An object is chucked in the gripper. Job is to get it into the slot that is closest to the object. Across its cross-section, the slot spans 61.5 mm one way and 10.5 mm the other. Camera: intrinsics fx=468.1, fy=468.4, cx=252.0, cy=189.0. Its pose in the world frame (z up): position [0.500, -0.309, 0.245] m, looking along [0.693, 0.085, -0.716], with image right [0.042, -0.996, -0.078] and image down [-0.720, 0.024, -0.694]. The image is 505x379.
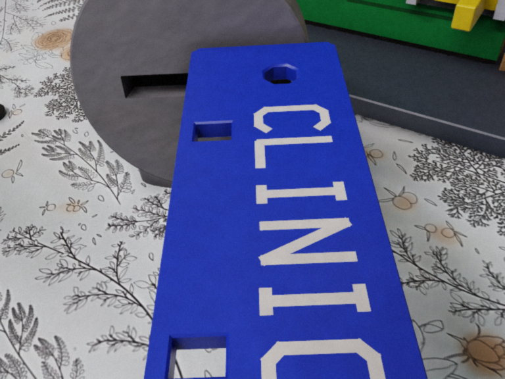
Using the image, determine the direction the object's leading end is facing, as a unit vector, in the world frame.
[1.00, 0.06, 0.00]
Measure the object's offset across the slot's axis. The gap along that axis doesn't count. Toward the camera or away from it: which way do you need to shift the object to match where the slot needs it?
Away
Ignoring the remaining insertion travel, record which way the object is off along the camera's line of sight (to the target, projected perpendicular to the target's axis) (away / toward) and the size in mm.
Toward, 25.2 mm
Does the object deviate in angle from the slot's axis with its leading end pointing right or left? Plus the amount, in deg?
left, 7.9°
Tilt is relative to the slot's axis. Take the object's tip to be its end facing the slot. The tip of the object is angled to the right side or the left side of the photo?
It is angled to the left side.
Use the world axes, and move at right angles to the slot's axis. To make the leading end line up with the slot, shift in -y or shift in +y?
+y
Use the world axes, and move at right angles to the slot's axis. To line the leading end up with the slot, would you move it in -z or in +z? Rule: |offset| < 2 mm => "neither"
-z
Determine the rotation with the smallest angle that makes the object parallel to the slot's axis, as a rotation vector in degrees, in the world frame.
[-1, 13, -3]
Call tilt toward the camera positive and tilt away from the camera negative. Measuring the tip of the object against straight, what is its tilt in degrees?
+10.6°
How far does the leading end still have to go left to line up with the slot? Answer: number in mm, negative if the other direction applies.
24.9
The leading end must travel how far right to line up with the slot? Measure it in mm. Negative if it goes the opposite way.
-24.9
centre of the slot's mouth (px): (190, 84)
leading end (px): (263, 52)
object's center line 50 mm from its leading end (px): (267, 128)
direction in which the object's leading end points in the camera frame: [-0.02, -0.72, 0.70]
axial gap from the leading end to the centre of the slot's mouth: 3.7 mm
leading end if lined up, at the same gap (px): (189, 87)
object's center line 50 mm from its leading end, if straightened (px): (257, 99)
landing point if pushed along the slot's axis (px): (263, 49)
